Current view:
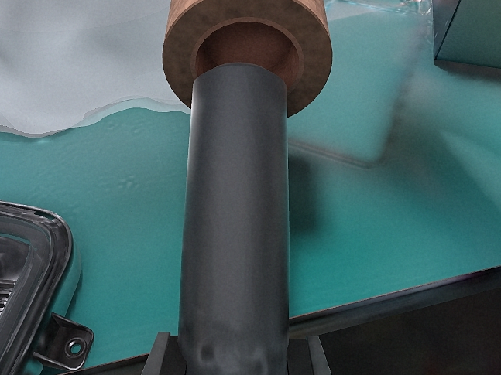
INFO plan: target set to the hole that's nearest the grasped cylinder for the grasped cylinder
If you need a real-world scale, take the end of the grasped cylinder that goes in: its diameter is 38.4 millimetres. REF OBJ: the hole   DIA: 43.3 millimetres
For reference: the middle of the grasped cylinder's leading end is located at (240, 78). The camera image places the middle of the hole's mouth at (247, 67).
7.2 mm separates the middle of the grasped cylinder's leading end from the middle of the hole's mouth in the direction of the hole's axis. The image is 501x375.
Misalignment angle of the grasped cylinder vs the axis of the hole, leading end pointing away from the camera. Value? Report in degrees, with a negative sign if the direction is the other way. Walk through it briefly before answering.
If it were straight, the grasped cylinder would be seen about 40° from end-on
It's seen about 63° from end-on
Its tail end leans 63 - 40 = 23° further from the camera, so its leading end points nearer to the camera
Final answer: -23
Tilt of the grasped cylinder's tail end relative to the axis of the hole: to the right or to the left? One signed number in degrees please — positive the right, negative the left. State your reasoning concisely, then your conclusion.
Leading end at (240, 78)
50 mm back along its center line: (236, 197)
If it were straight, that would be at (239, 173)
The difference has a component of 2.9 px to the left
At about 2.75 px/mm, that's 2.9 / 2.75 = 1.1 mm
Its tail end leans asin(1.1 / 50) = 1° that way, so its leading end points to the right
Final answer: -1
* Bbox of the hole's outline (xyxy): [195, 21, 299, 105]
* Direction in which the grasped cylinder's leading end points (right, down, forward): [0.03, -0.97, 0.24]
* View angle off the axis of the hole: 38°
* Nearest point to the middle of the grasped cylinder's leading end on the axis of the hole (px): (247, 78)
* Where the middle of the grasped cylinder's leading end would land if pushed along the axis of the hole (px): (240, 66)
